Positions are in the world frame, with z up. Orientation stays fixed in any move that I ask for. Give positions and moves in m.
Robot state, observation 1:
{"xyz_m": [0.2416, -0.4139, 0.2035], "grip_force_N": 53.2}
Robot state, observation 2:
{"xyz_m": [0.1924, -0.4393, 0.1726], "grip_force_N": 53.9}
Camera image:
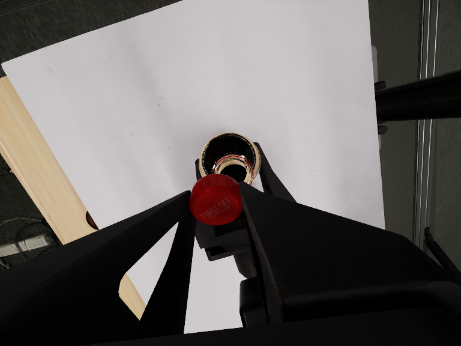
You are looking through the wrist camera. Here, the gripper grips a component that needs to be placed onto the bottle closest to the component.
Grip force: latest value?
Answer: 53.9 N
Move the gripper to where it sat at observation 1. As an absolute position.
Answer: [0.2416, -0.4139, 0.2035]
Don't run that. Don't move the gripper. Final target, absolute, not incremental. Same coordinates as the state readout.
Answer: [0.1924, -0.4393, 0.1726]
